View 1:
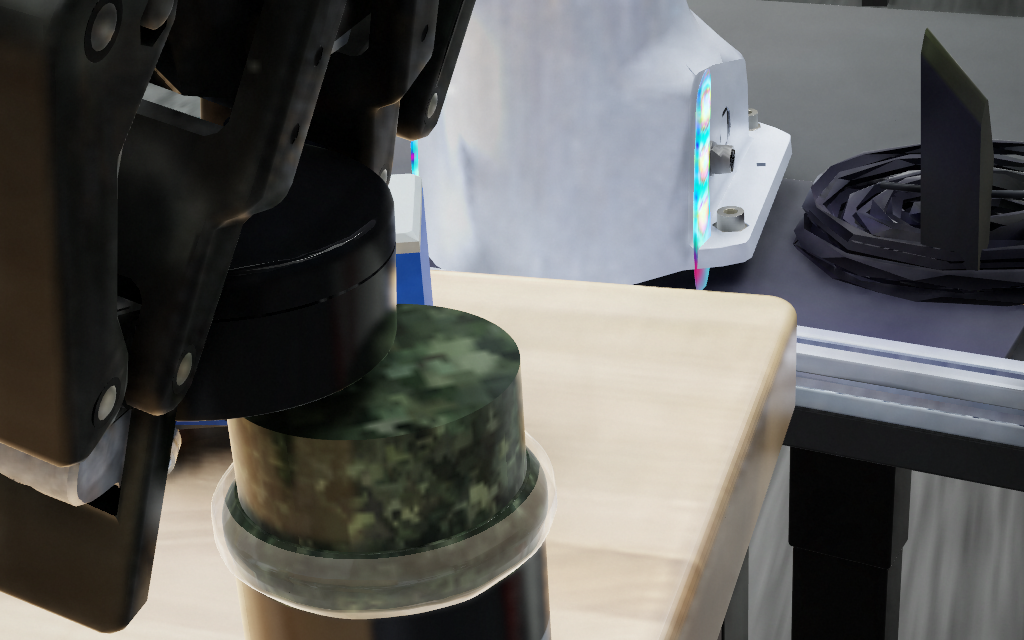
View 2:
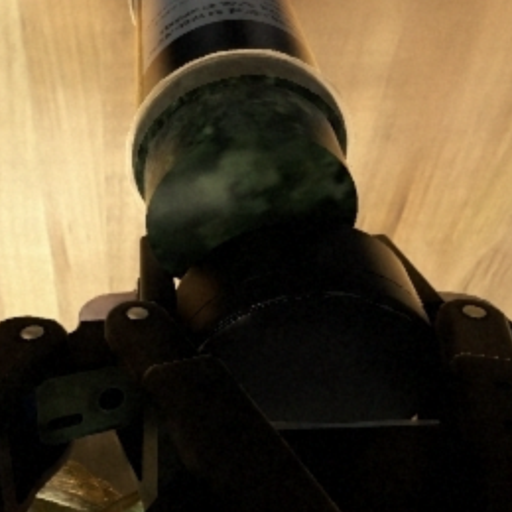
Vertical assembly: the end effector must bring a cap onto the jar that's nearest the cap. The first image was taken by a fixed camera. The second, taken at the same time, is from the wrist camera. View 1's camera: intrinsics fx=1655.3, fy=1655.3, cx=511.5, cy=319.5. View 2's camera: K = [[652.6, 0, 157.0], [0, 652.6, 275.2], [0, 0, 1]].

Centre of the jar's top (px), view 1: (371, 366)
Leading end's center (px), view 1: (212, 332)
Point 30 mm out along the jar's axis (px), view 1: (350, 162)
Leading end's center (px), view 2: (287, 317)
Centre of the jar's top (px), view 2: (251, 223)
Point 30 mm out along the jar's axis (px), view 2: (274, 341)
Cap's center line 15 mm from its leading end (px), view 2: (300, 371)
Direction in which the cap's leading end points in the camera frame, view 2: [-0.01, -0.64, 0.77]
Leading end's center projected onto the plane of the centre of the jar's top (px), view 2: (281, 290)
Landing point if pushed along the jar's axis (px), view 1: (220, 383)
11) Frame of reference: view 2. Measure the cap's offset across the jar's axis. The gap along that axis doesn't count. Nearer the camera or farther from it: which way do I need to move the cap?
Nearer the camera.
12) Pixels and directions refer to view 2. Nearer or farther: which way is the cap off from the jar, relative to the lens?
Farther
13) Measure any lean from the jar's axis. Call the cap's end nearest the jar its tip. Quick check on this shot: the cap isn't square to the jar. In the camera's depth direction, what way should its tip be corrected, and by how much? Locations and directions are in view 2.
Toward the camera, 4°
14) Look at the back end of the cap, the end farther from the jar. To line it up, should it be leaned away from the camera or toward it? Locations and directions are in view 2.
Away
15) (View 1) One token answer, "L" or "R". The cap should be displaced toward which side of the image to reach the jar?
R
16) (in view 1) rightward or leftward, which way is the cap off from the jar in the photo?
leftward
